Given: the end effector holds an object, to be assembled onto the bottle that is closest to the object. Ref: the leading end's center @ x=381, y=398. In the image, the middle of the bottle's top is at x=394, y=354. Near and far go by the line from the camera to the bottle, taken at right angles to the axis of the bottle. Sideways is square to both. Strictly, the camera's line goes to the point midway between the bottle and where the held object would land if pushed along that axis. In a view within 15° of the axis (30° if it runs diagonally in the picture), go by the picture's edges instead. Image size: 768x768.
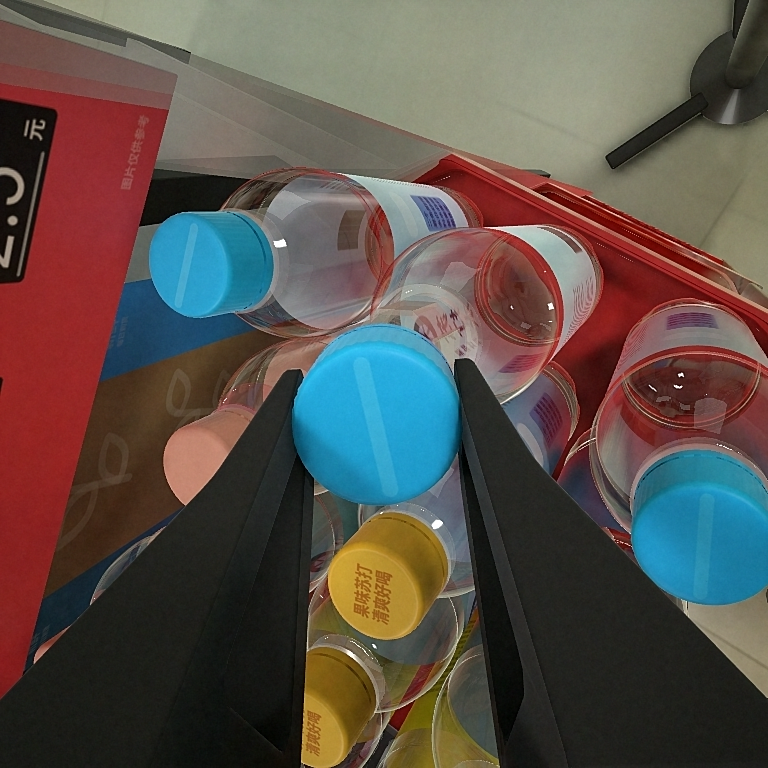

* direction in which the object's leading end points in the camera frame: [0.04, -0.23, 0.97]
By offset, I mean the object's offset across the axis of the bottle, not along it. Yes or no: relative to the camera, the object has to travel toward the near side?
No
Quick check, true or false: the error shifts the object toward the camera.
True
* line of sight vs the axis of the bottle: 26 degrees
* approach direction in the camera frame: [0.41, -0.24, 0.88]
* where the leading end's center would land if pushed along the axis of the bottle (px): x=435, y=365
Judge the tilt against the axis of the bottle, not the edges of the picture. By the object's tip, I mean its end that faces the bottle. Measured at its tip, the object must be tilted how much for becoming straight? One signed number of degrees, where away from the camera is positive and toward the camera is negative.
-20°
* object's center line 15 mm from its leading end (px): x=377, y=419
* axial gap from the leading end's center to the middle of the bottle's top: 31.1 mm
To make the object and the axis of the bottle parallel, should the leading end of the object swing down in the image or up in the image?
down
